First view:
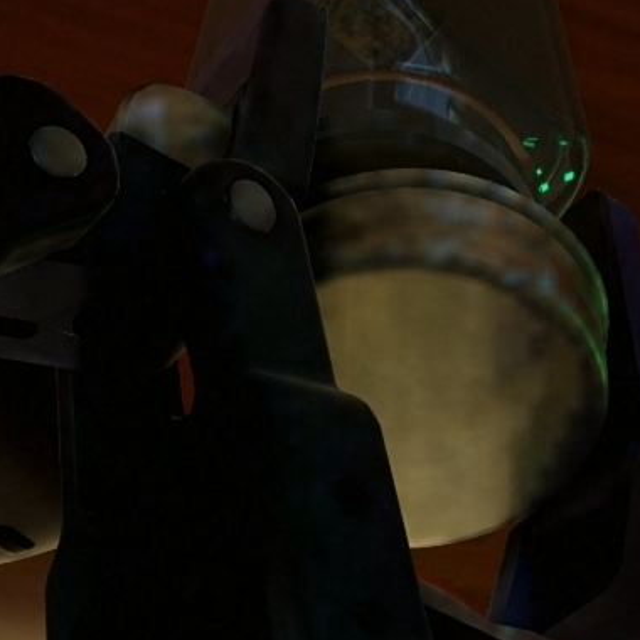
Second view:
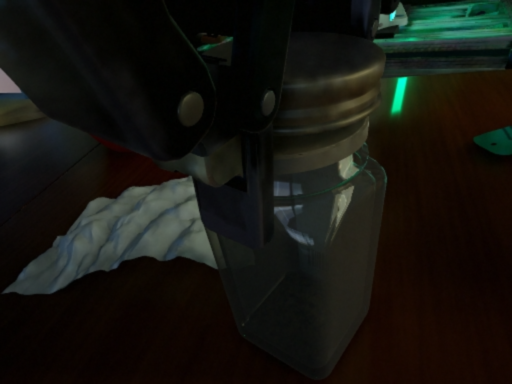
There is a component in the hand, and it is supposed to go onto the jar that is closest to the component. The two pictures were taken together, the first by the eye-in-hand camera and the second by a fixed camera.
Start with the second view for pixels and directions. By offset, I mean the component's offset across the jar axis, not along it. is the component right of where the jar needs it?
yes
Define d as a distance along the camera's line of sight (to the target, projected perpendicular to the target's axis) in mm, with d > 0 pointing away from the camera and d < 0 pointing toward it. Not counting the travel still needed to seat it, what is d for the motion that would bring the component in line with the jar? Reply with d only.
-3.8
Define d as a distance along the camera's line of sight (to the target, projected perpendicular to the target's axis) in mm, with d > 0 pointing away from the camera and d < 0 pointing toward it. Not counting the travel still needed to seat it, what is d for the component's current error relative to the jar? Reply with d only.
3.8
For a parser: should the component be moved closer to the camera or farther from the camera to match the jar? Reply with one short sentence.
It should be moved closer to the camera.
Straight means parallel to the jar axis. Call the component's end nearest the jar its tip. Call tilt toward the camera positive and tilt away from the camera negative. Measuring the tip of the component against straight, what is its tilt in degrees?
-2°
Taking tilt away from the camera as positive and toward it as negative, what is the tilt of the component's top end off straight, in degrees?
-2°
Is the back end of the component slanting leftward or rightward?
It slants rightward.
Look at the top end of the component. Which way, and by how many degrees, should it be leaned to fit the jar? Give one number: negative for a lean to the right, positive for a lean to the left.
+5°
